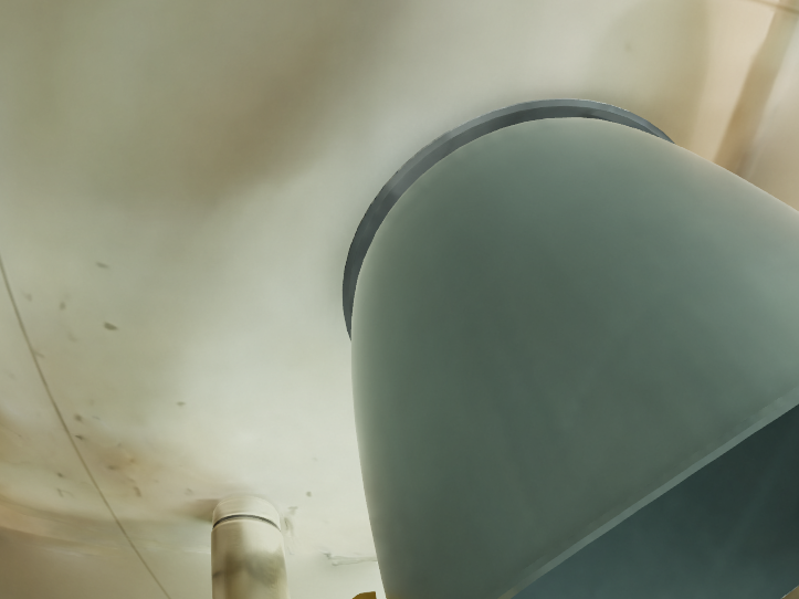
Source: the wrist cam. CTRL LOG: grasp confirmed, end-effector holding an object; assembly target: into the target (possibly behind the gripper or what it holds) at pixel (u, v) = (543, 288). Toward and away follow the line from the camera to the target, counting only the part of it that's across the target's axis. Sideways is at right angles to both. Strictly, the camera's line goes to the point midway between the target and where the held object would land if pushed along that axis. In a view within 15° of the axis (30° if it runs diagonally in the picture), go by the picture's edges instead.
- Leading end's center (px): (538, 288)
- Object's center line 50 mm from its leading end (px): (590, 367)
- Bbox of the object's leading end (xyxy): [356, 118, 688, 413]
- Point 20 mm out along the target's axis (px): (560, 314)
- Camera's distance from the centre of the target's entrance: 25.9 cm
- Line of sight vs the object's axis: 43 deg
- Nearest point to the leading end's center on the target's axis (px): (553, 303)
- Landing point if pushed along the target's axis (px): (528, 273)
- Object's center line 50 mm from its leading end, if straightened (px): (588, 366)

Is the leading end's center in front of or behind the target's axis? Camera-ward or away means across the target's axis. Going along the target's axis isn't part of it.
In front

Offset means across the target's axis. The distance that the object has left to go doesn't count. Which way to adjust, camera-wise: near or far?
Far.

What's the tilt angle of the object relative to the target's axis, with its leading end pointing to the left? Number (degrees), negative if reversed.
1

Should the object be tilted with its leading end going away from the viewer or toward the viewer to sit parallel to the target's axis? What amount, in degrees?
Away, 1 deg

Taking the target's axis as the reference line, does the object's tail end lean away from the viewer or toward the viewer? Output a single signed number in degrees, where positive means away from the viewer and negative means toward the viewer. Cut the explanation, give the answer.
1

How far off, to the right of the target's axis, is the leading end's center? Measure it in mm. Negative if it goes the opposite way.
-2
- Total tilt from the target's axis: 1 deg
